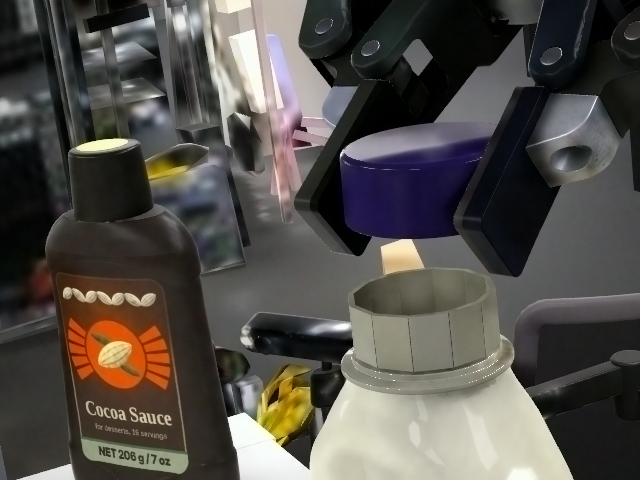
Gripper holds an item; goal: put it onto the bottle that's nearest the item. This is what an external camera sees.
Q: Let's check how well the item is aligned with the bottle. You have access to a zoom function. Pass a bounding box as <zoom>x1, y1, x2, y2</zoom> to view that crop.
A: <zoom>240, 30, 620, 410</zoom>
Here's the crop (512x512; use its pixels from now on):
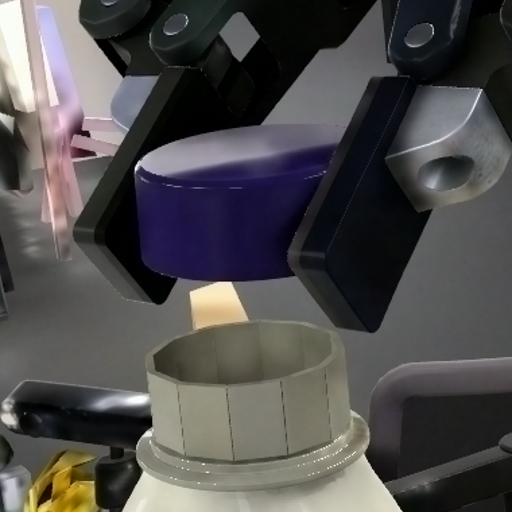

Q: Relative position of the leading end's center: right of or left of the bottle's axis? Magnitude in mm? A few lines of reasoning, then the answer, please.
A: Leading end at [261, 247], bottle at [244, 351]
Gap along the axis ≈ 19.1 mm
Pushed straight on, it lands at [271, 352]
Its miss has a component of 27.5 px right
Scale that way ≈ 5.77 px/mm
Offset = 27.5 / 5.77 = 4.8 mm
Answer: right, 4.8 mm

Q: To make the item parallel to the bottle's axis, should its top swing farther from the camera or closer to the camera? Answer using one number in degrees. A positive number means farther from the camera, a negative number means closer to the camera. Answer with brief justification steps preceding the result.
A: If it were straight, the item would be seen about 74° from end-on
It's seen about 74° from end-on
Its top leans 74 - 74 = 0°
Answer: 0
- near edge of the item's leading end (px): [265, 282]
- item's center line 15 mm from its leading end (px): [252, 162]
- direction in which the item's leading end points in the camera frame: [0.12, 0.95, 0.29]
